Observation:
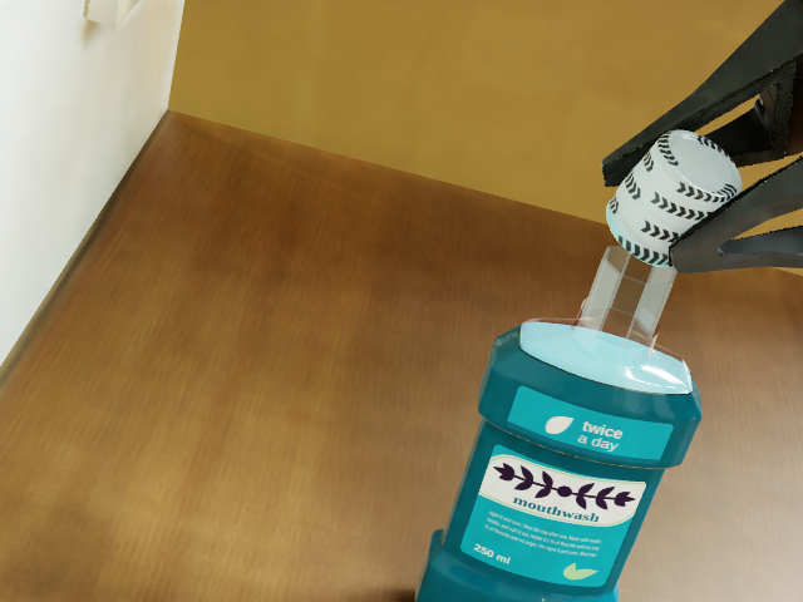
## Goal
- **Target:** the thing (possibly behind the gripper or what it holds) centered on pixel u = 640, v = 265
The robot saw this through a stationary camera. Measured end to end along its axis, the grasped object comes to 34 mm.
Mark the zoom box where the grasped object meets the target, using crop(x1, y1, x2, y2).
crop(520, 80, 730, 290)
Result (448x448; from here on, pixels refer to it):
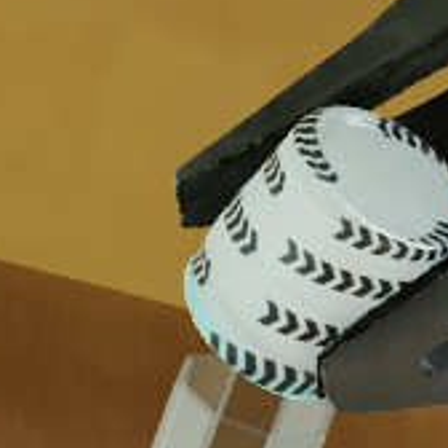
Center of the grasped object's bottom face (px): (271, 325)
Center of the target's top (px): (256, 395)
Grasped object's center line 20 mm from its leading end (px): (339, 239)
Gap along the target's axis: 10.5 mm
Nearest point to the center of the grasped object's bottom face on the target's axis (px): (277, 337)
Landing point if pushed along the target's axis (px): (249, 382)
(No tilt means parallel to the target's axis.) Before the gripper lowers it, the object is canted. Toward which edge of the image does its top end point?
Right
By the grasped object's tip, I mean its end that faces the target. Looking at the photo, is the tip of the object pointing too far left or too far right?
It's pointing too far left.
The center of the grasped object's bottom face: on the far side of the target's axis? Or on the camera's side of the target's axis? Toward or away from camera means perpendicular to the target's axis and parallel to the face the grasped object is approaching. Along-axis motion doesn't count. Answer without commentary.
Far side
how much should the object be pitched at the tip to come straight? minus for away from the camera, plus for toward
+11°
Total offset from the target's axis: 3.9 mm
